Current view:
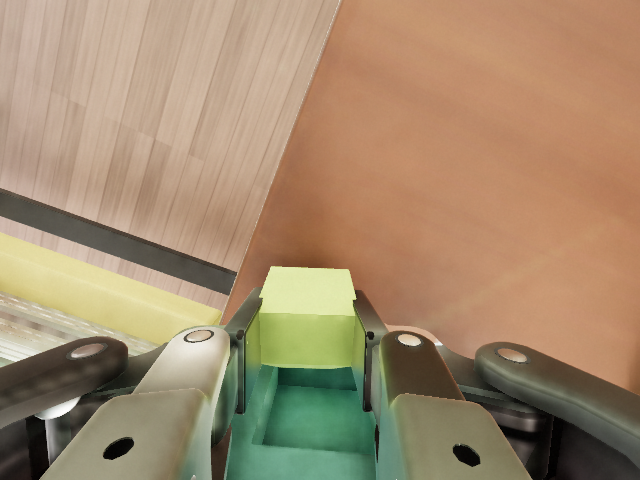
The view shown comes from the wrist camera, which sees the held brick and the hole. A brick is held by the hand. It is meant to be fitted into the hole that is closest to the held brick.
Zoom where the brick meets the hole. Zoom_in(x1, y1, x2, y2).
zoom_in(150, 190, 440, 480)
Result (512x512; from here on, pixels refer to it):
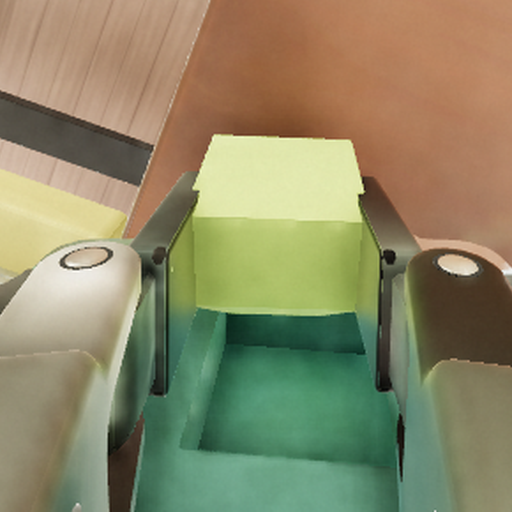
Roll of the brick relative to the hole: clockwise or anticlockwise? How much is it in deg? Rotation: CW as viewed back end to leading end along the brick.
3° anticlockwise
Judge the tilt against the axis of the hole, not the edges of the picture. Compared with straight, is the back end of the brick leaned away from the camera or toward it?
Toward the camera
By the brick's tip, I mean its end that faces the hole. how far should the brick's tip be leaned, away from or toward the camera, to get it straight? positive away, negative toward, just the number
-5°
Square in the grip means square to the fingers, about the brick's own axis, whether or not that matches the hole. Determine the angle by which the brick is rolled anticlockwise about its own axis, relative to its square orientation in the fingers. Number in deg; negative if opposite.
0
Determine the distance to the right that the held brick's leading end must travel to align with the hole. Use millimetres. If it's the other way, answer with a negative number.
6.1
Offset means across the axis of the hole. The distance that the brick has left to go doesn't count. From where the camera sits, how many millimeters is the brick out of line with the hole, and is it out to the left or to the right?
6.1 mm, to the left
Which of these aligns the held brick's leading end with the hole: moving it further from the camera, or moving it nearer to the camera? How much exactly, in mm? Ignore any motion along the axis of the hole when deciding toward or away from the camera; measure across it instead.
17.9 mm nearer
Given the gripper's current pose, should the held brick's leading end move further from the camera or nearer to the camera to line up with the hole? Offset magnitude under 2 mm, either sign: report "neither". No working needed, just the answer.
Nearer
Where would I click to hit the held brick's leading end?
(277, 268)
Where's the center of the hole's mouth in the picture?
(302, 361)
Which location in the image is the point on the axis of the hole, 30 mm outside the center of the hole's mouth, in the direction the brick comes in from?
(312, 213)
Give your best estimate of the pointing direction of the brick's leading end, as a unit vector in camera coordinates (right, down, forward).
[-0.05, 0.94, 0.33]
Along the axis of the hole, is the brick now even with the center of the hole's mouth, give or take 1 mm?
No
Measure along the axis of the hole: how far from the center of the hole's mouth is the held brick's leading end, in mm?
6.5 mm
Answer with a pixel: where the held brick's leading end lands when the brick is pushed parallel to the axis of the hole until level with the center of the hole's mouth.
(276, 293)
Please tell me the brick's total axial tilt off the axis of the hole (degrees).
5
